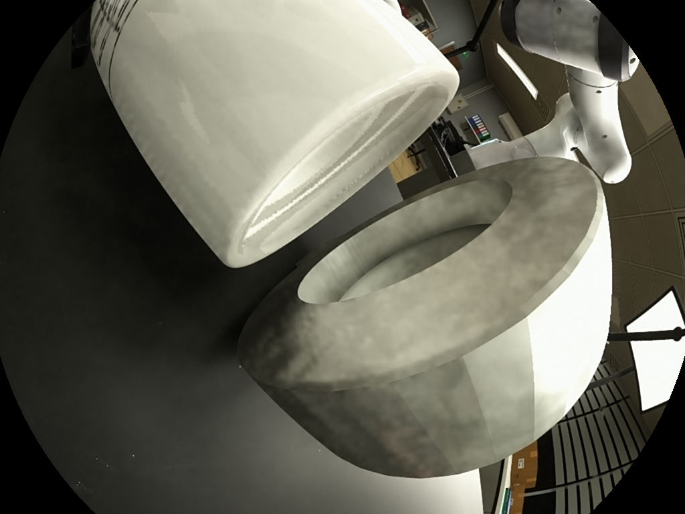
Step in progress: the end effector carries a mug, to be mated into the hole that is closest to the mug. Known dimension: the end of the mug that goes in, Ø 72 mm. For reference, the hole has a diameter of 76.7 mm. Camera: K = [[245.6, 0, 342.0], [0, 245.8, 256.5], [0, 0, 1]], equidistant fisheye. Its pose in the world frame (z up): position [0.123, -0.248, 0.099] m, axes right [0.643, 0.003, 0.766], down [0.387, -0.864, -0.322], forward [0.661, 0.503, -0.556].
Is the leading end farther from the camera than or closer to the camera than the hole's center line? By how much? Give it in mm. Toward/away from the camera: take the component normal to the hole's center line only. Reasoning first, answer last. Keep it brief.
Leading end at (349, 178), hole at (398, 229)
Gap along the axis ≈ 21.1 mm
Pushed straight in, it lands at (391, 253)
Its miss has a component of 17.0 px closer to the camera
Scale that way ≈ 0.87 px/mm
Offset = 17.0 / 0.87 = 19.5 mm
Final answer: closer, 19.5 mm

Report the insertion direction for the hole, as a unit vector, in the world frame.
[0.78, -0.62, 0.00]

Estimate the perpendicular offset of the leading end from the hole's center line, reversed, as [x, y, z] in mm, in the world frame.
[12.4, 15.7, -2.6]

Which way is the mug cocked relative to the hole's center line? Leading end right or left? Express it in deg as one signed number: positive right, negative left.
10

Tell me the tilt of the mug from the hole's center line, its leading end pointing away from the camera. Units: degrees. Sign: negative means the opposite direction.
-6

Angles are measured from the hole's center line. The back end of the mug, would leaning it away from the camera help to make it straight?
No

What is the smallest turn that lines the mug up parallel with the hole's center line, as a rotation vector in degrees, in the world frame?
[7, 9, 2]

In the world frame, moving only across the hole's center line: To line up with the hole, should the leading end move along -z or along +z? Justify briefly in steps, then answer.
Move right ≈ 4.9 mm, along [0.23, 0.29, 0.93]
Move farther from the camera ≈ 19.6 mm, along [0.58, 0.73, -0.37]
z: 4.9 × 0.93 + 19.6 × -0.37 = -2.7 mm
Final answer: -z
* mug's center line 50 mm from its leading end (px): (242, 64)
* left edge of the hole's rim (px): (301, 281)
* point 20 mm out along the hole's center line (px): (368, 175)
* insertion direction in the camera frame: [0.50, 0.84, 0.21]
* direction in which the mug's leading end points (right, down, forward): [0.63, 0.77, 0.06]
